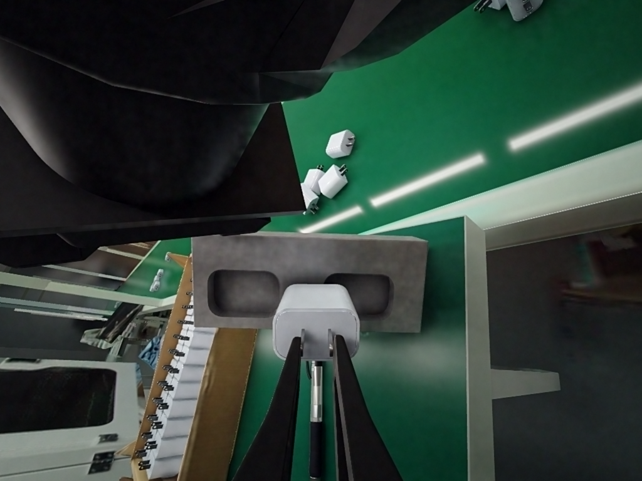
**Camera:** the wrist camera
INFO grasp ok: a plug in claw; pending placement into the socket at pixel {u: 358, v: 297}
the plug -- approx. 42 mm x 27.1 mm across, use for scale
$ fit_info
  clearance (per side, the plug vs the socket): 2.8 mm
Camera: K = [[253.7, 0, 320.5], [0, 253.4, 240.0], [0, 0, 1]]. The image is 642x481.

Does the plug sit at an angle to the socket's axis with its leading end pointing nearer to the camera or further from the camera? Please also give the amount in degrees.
Further, 2 degrees
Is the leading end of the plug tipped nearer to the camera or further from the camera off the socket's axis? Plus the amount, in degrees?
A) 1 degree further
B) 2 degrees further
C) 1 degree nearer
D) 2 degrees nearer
B
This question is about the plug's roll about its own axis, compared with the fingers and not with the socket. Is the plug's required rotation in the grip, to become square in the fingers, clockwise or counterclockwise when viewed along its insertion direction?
Clockwise
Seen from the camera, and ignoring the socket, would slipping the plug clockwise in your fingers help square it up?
Yes
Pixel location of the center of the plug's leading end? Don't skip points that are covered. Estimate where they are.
x=316, y=304
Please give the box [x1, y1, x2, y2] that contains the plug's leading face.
[283, 283, 348, 324]
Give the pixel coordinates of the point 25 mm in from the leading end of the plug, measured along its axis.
x=316, y=320
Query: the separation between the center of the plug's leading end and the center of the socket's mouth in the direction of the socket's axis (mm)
6 mm
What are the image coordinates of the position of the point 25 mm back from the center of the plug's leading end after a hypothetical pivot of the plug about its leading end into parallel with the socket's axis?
x=316, y=321
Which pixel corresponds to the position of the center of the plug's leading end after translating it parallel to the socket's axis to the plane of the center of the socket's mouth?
x=316, y=301
